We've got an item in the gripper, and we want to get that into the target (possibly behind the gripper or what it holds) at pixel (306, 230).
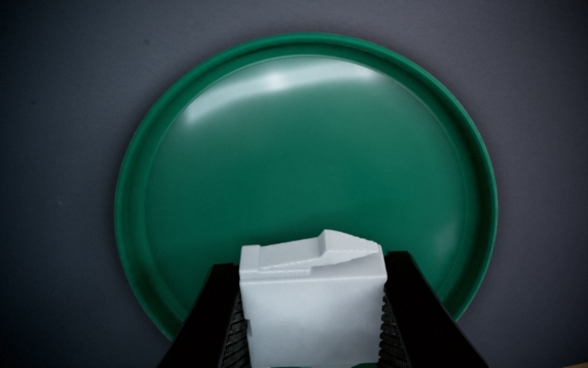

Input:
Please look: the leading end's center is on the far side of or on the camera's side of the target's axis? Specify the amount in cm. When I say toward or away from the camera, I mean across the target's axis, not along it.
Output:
0.43 cm to the far side

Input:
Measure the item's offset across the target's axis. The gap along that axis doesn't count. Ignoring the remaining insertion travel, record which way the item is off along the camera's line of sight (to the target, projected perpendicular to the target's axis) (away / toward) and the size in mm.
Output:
Away, 4.3 mm

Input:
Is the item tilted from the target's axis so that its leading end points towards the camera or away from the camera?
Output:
towards

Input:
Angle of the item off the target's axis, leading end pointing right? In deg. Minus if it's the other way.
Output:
2
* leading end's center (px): (313,290)
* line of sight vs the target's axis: 23°
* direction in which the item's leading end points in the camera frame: [-0.01, -0.53, 0.85]

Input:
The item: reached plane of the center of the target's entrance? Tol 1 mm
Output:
no
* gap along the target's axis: 2.05 cm
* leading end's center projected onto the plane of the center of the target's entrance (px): (309,248)
